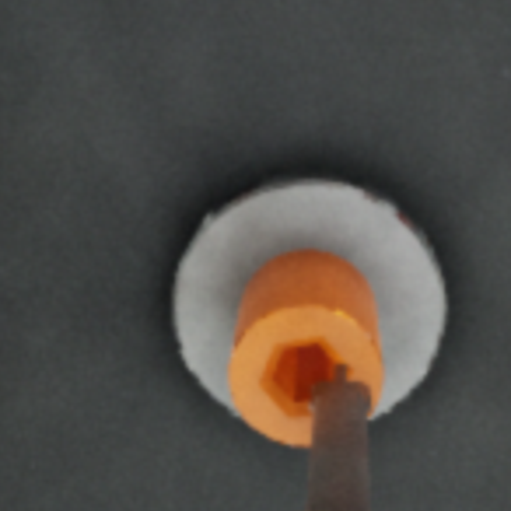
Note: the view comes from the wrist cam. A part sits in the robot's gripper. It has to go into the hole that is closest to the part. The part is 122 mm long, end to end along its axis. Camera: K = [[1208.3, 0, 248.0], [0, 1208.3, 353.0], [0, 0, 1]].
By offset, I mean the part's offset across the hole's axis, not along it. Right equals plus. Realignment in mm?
-6.2 mm
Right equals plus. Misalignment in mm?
6.2 mm
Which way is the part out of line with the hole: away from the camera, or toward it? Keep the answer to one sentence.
It is out of line toward the camera.
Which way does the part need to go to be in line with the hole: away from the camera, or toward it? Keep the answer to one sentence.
It needs to go away from the camera.
